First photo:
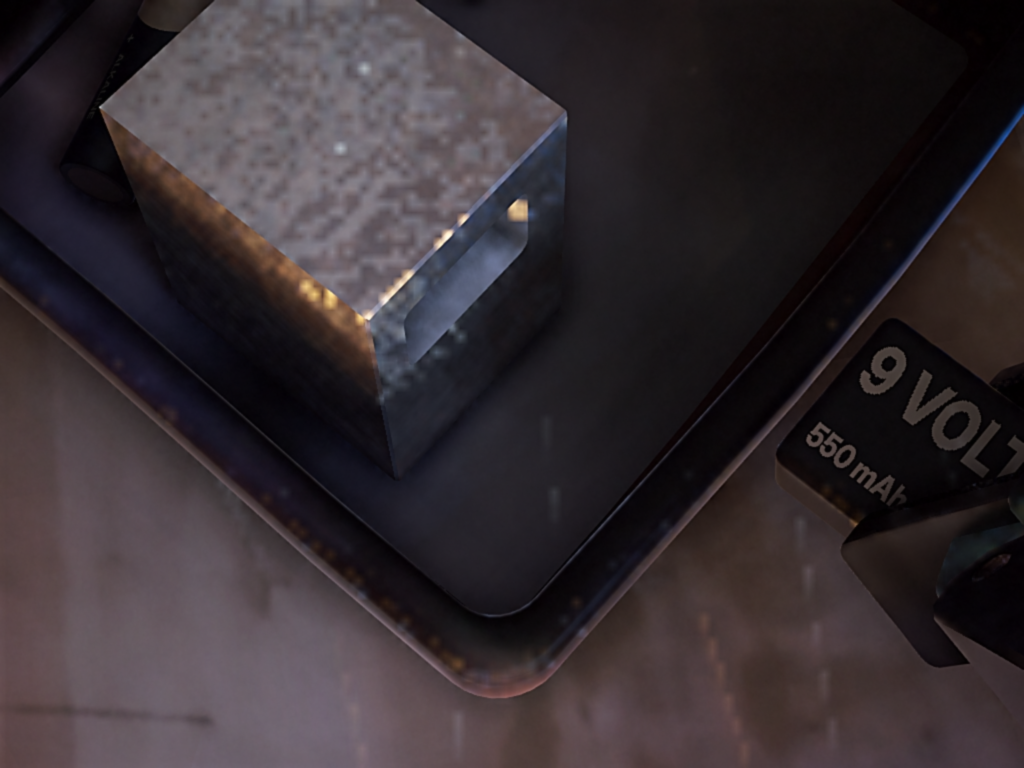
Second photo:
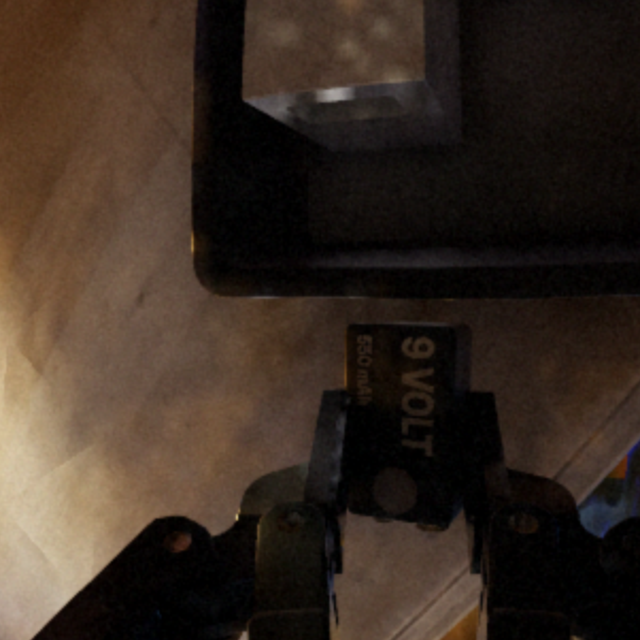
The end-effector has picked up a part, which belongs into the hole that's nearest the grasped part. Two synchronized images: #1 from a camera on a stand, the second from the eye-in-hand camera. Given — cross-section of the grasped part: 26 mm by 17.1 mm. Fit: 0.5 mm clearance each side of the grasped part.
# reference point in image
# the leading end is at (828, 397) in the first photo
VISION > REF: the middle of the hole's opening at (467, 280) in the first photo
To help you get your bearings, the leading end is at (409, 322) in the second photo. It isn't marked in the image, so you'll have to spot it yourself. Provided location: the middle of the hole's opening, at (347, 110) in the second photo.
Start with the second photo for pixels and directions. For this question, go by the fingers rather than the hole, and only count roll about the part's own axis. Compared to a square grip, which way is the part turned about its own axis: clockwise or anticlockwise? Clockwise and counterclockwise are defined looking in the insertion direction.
Anticlockwise
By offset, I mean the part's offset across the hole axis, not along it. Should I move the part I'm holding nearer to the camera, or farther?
I should move it farther.
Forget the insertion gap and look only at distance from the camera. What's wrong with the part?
Too close to the camera.
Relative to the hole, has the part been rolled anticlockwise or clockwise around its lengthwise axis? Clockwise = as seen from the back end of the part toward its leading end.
Anticlockwise
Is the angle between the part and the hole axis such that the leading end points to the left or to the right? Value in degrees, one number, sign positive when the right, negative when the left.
+1.2
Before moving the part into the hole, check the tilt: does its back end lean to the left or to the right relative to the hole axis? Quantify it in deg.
1.2° left
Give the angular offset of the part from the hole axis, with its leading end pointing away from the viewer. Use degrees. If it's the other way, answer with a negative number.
+0.8
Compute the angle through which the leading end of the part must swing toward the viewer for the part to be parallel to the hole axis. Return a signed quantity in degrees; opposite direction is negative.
+0.8
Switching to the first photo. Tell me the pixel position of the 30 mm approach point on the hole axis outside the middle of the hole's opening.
(625, 402)
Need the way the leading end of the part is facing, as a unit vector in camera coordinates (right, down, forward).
[-0.75, -0.60, 0.28]
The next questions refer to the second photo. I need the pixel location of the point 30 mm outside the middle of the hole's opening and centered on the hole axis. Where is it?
(348, 229)
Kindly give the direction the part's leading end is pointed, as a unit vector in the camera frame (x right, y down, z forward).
[0.01, -0.99, -0.15]
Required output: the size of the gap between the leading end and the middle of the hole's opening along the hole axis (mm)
52.5
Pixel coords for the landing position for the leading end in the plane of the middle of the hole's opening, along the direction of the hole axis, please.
(406, 96)
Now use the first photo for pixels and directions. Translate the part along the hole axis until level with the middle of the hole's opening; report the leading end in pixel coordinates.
(540, 181)
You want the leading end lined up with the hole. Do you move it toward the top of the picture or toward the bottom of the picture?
Down
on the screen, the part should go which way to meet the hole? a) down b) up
a
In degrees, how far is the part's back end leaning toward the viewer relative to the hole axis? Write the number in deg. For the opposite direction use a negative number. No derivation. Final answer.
+1.4
